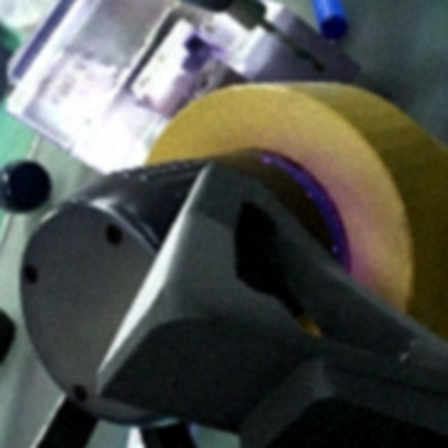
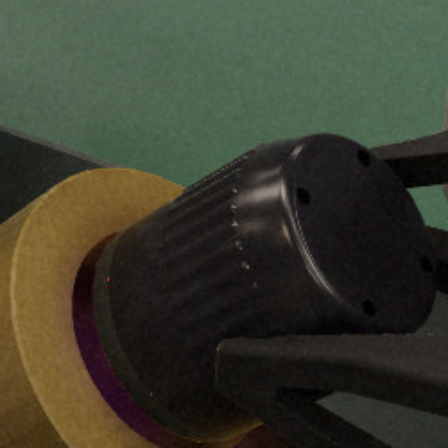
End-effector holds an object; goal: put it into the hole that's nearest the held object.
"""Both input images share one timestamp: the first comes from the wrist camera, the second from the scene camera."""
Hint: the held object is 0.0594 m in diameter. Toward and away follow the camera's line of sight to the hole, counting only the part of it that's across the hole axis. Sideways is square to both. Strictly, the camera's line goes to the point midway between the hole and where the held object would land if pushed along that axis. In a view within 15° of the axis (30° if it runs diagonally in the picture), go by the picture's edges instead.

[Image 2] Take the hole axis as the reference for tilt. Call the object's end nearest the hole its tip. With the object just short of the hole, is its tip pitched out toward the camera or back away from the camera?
Out toward the camera
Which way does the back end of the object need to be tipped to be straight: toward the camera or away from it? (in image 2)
The back end needs to be tipped toward the camera.
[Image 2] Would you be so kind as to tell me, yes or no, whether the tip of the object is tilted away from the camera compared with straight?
No
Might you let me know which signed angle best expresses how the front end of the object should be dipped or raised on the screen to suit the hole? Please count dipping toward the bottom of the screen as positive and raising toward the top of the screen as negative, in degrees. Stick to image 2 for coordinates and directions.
+3°
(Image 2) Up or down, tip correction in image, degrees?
Down 3°
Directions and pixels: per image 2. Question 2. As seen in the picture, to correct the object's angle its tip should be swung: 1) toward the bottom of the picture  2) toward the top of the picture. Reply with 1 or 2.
1
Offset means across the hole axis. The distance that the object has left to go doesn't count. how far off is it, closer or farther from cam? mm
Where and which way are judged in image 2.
farther, 1.2 mm
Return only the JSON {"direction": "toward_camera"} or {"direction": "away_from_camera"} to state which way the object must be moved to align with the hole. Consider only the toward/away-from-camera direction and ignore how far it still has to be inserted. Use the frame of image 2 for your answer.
{"direction": "toward_camera"}
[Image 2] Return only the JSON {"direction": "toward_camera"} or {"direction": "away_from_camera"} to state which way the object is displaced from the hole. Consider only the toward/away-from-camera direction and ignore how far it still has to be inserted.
{"direction": "away_from_camera"}
